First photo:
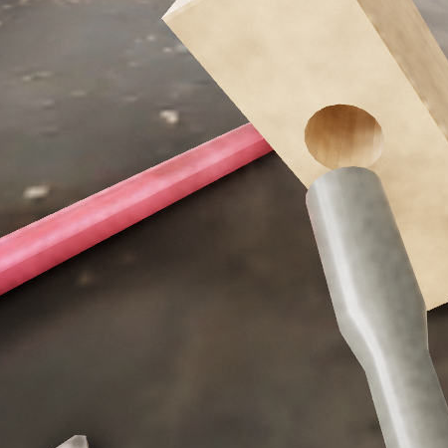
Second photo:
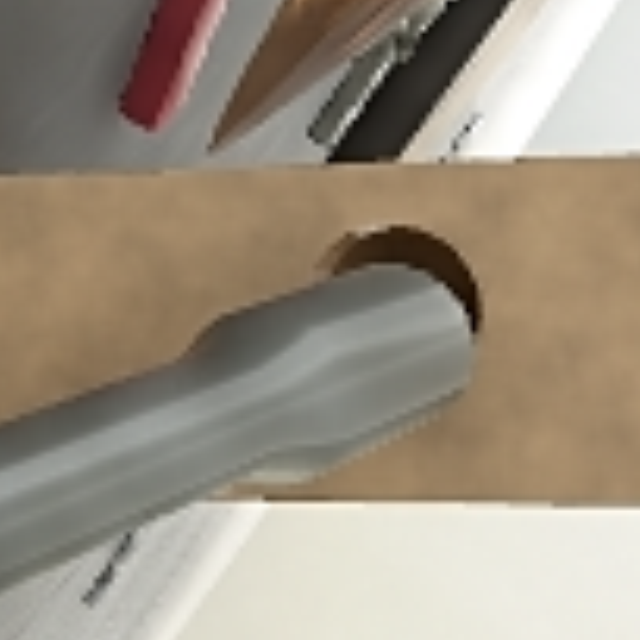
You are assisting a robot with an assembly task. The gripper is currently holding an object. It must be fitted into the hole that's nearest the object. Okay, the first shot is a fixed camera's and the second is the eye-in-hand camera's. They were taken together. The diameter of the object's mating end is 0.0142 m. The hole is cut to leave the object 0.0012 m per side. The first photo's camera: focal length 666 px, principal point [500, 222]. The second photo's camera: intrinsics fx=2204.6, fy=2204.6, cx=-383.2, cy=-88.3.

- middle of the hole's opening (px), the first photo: [344, 139]
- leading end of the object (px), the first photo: [344, 193]
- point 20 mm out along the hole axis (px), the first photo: [336, 192]
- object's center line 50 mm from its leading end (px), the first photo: [423, 445]
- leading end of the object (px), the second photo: [395, 342]
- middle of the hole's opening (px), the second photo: [392, 307]
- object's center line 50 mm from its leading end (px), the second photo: [136, 449]
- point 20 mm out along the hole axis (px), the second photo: [386, 311]
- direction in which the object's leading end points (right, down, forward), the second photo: [0.65, -0.01, 0.76]
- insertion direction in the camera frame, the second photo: [0.35, 0.15, 0.92]
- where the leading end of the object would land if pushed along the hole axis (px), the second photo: [401, 333]
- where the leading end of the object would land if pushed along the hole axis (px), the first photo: [353, 131]
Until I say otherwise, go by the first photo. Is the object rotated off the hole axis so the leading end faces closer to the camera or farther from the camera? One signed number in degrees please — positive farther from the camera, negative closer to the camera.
-11
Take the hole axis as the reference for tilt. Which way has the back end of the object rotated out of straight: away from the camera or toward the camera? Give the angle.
Away from the camera, 11°
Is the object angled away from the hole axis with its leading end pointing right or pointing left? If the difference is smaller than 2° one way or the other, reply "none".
left
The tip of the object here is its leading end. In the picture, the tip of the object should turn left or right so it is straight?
right
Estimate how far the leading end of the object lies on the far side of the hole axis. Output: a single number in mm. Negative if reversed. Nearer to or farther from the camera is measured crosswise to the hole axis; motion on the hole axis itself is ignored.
-2.2
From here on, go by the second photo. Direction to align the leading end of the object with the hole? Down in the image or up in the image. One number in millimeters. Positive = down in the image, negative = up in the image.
-2.6
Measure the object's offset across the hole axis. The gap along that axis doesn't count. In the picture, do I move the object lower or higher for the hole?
Move it higher in the picture.
